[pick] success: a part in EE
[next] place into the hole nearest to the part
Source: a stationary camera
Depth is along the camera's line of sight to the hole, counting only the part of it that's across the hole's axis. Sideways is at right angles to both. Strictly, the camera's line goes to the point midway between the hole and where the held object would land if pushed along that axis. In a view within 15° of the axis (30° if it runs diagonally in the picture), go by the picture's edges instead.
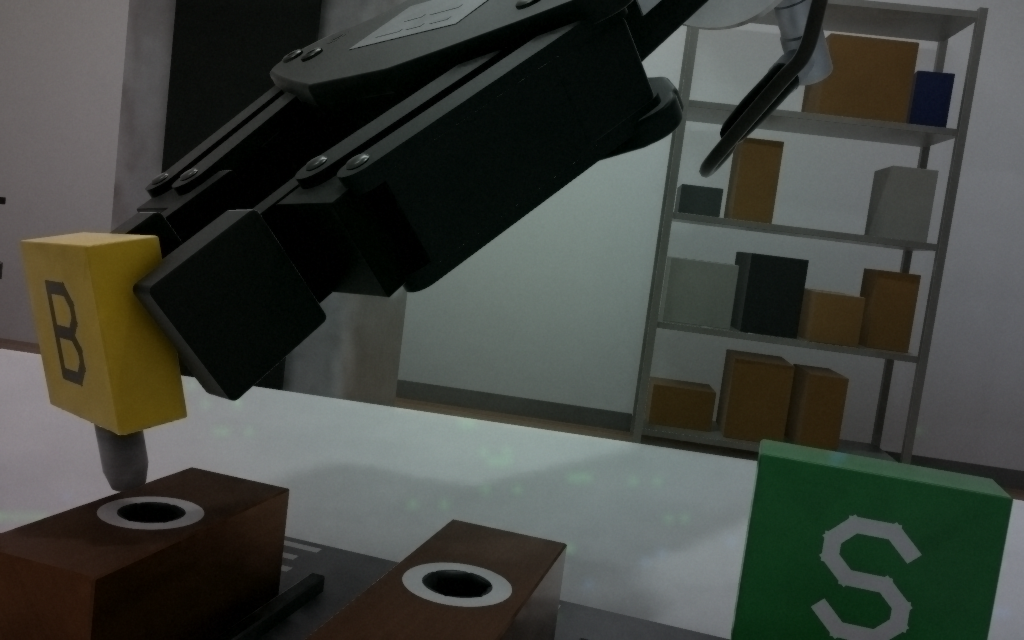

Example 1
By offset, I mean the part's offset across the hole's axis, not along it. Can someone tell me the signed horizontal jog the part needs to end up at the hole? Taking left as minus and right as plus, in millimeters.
+3.2 mm

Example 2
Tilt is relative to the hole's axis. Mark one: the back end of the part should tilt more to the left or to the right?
right

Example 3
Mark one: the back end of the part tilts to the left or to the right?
left

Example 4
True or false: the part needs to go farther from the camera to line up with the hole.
False

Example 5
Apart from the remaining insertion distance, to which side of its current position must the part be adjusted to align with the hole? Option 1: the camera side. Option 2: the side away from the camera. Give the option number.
1

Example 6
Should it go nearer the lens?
Yes
